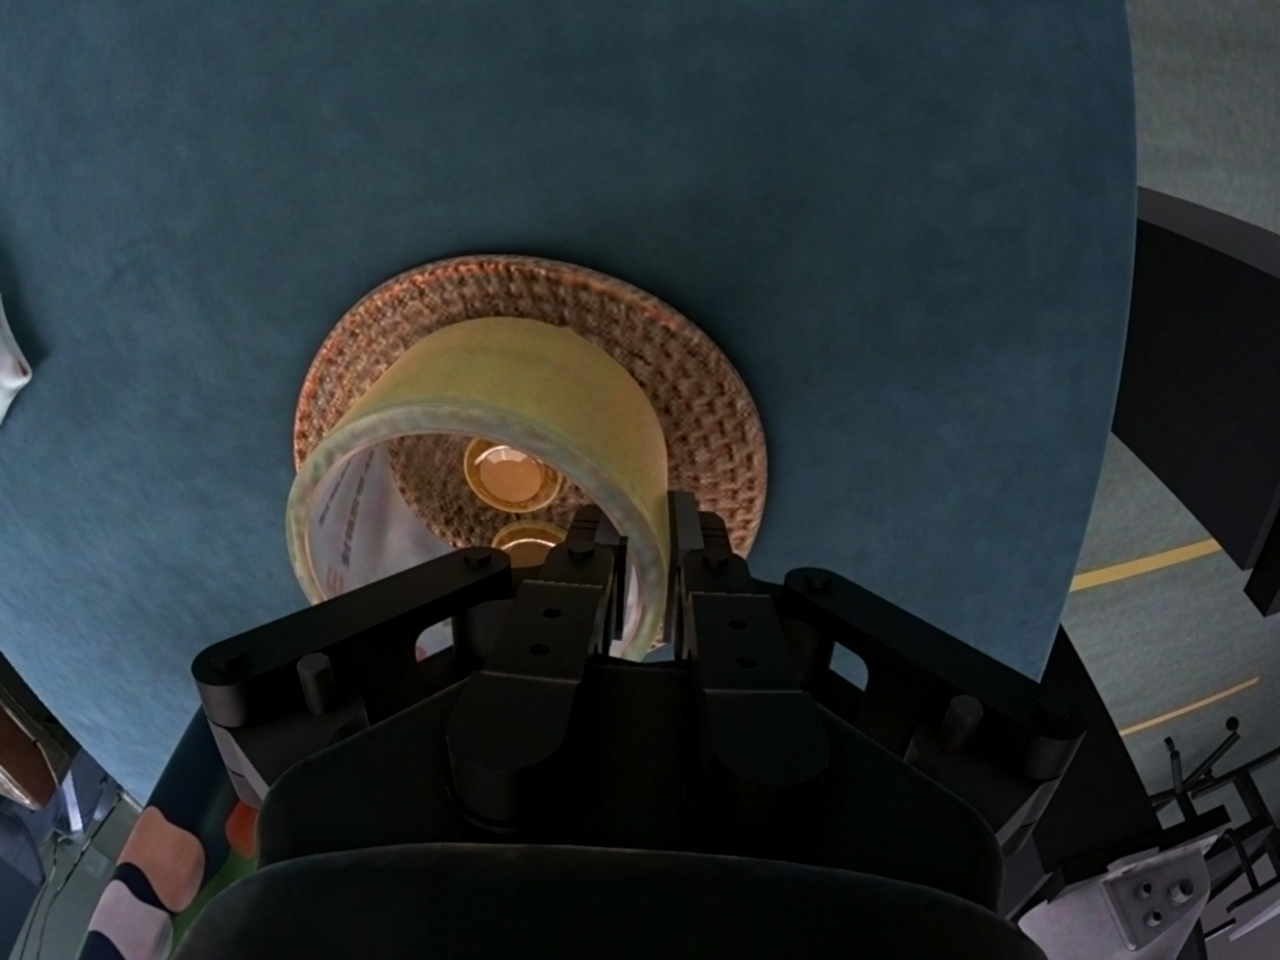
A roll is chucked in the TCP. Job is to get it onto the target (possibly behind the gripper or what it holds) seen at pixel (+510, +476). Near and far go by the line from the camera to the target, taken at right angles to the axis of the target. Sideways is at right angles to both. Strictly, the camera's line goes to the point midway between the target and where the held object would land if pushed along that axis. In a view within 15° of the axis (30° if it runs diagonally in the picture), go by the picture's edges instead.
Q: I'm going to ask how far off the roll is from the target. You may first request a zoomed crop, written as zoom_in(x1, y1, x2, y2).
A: zoom_in(290, 210, 770, 690)
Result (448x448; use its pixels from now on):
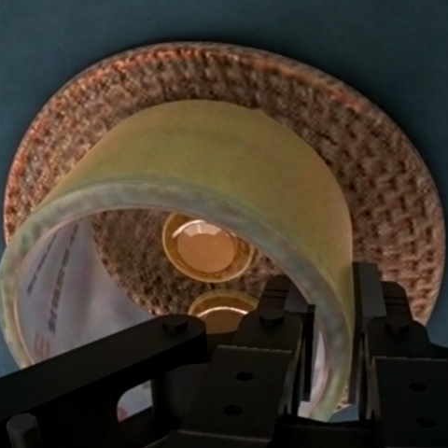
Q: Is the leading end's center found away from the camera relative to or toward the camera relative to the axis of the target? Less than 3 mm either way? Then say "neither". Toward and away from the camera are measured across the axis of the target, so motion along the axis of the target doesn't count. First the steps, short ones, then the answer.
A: Leading end at [207, 238], target at [205, 248]
Gap along the axis ≈ 1.7 mm
Pushed straight on, it lands at [208, 235]
Its miss has a component of 12.9 px toward the camera
Scale that way ≈ 2.63 px/mm
Offset = 12.9 / 2.63 = 4.9 mm
So: Toward
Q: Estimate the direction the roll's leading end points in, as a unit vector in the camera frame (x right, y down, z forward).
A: [0.04, -0.53, 0.85]
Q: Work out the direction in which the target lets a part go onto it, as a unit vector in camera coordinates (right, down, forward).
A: [0.05, -0.54, 0.84]
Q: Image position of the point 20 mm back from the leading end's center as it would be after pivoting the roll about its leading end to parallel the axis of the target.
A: [192, 275]
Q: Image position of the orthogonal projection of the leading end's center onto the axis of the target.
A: [204, 251]
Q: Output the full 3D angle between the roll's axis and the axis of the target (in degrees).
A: 1
